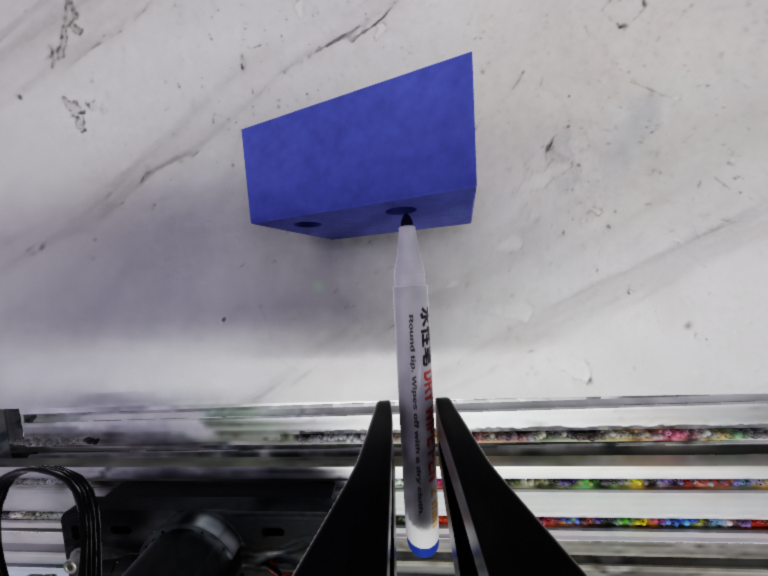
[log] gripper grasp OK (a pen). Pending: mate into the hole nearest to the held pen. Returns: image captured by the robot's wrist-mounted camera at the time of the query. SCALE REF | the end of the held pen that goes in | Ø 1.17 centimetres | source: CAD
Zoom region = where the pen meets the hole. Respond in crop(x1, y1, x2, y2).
crop(290, 150, 480, 340)
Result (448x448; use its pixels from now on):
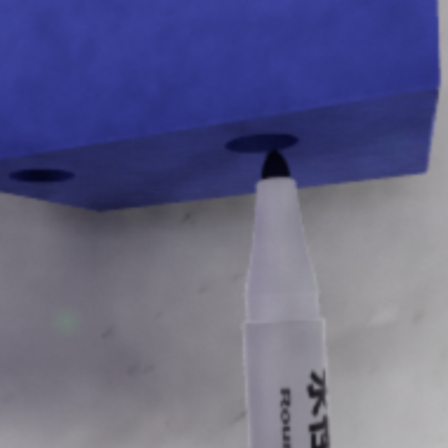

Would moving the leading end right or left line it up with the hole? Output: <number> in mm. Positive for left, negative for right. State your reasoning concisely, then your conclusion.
Leading end at (274, 149), hole at (261, 143)
Gap along the axis ≈ 3.2 mm
Pushed straight in, it lands at (273, 128)
Its miss has a component of 12.3 px right
Scale that way ≈ 6.09 px/mm
Offset = 12.3 / 6.09 = 2.0 mm
Answer: 2.0

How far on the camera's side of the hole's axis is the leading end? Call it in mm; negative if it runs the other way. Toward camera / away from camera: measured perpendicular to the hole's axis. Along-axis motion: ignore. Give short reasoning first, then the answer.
Leading end at (274, 149), hole at (261, 143)
Gap along the axis ≈ 3.2 mm
Pushed straight in, it lands at (273, 128)
Its miss has a component of 14.1 px toward the camera
Scale that way ≈ 1.57 px/mm
Offset = 14.1 / 1.57 = 9.0 mm
Answer: 9.0
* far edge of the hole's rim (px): (262, 152)
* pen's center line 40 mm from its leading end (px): (287, 401)
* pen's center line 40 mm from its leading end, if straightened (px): (288, 399)
